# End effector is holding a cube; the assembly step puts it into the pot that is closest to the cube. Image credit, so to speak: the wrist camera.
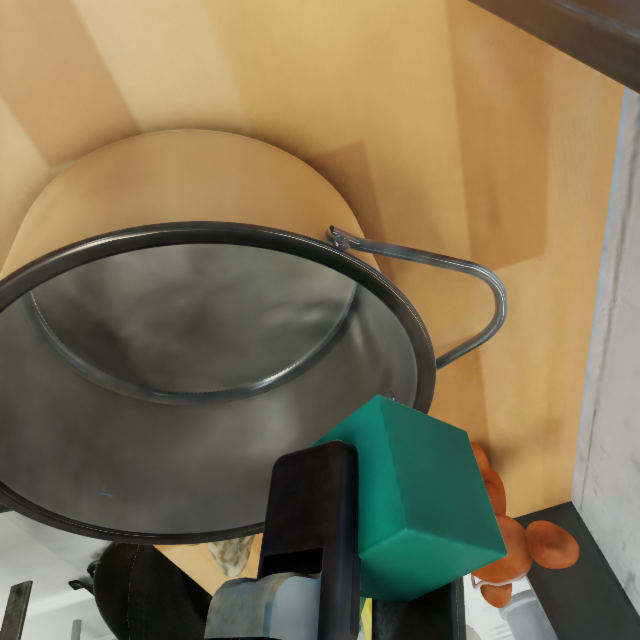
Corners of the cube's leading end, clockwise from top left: (291,458), (377,392), (467,429), (381,485)
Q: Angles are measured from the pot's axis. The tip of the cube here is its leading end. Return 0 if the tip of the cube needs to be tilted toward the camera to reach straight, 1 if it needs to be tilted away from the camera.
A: 1
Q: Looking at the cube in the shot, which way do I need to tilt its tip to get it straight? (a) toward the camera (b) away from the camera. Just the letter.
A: b
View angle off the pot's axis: 52°
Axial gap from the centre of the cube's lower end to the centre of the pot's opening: 0.0238 m
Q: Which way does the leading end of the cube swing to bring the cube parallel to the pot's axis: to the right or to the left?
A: Left
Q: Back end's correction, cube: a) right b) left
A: a
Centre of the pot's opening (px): (208,428)
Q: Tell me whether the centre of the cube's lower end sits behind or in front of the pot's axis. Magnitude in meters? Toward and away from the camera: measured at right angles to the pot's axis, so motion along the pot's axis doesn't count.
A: 0.0130 m in front
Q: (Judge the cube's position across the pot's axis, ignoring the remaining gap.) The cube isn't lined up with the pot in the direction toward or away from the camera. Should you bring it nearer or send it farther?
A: Farther
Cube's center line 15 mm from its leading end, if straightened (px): (397,502)
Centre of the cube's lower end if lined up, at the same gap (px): (212,507)
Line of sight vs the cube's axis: 60°
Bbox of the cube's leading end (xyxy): [291, 392, 467, 485]
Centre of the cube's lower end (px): (379,444)
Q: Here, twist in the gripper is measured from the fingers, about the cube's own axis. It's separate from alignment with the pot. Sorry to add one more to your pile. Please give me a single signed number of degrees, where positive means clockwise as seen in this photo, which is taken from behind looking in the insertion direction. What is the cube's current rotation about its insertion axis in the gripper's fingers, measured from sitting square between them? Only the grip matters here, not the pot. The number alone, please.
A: -8
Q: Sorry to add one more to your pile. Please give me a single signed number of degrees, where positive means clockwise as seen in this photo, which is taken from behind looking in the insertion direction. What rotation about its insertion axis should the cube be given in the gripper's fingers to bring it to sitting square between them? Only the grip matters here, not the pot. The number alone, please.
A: 8
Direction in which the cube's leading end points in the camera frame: [-0.11, -0.72, 0.69]
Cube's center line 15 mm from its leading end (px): (392,505)
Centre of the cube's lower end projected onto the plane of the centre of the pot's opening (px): (356,370)
